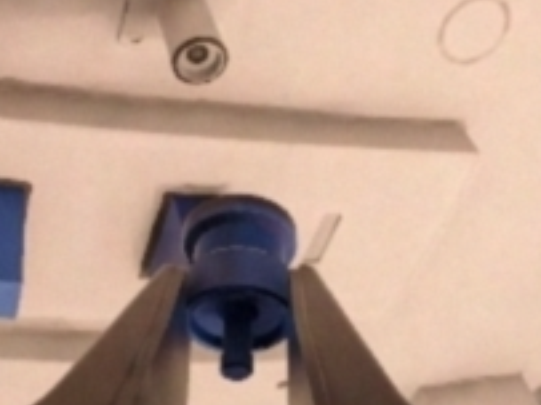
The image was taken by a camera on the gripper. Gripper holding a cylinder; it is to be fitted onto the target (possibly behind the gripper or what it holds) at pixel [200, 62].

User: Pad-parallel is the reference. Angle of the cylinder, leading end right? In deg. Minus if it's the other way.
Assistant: 0
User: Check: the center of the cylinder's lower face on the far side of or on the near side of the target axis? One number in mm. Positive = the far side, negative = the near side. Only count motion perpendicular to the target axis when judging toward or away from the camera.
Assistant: 9
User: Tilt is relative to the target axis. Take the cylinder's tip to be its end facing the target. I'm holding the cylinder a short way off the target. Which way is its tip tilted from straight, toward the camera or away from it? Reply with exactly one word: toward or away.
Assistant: away
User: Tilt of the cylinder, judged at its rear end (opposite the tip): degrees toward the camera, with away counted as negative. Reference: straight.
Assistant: 4°
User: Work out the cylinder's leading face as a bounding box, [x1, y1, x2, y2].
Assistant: [183, 191, 296, 267]
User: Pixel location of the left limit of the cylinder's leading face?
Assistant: (185, 239)
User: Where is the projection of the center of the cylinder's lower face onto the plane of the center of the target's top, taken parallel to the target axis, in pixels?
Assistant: (201, 115)
